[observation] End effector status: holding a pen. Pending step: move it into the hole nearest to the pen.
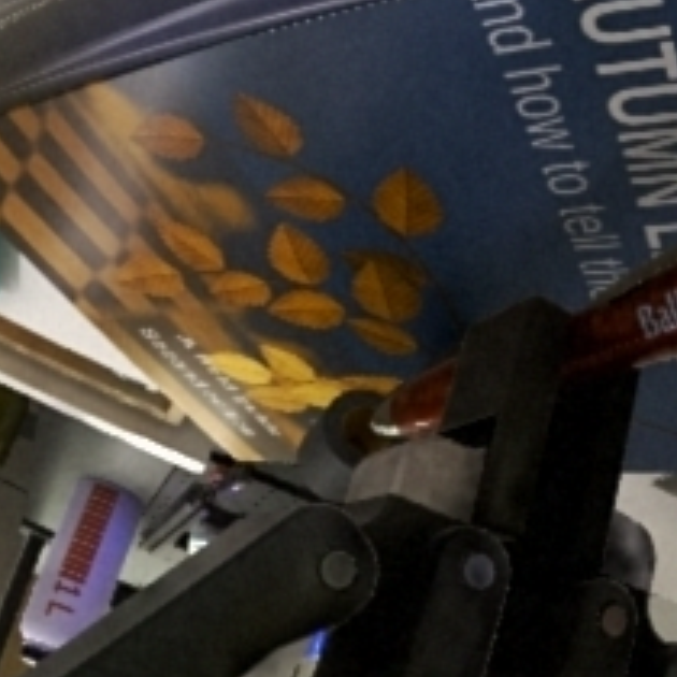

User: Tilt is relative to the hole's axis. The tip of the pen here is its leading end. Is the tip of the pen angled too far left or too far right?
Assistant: Too far left

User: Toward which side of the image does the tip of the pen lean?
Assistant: Left

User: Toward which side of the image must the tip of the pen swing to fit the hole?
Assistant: Right

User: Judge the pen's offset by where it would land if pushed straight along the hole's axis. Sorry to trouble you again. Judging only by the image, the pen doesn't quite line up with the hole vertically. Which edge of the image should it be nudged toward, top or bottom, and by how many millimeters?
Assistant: Top, 2 mm

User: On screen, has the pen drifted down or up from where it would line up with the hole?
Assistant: Down

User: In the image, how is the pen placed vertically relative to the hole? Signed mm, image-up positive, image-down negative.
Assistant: -2 mm

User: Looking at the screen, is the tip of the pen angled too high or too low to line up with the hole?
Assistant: Too high
